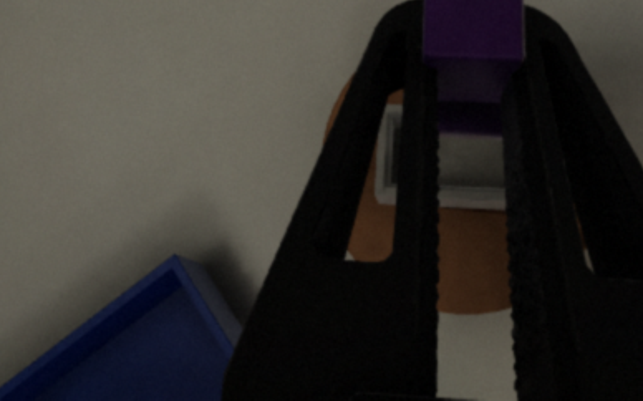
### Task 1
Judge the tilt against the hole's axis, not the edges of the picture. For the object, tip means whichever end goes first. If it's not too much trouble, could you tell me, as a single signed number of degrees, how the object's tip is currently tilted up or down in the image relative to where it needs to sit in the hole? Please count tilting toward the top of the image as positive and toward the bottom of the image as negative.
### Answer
-13°
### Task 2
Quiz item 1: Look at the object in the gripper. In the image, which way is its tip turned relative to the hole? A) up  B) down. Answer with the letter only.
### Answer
B
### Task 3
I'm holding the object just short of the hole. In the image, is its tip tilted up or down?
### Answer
Down
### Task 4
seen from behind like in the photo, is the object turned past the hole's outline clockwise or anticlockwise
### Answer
anticlockwise
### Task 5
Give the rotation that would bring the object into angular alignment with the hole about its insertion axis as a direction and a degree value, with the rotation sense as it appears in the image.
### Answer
clockwise 4 deg
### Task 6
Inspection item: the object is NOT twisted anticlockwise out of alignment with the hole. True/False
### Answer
False
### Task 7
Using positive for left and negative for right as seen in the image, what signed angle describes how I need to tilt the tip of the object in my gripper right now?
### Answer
-6°
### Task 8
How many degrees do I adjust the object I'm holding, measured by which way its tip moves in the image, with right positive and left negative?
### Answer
6°
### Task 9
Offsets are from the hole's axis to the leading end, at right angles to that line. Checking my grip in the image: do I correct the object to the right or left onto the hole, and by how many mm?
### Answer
Right, 2 mm
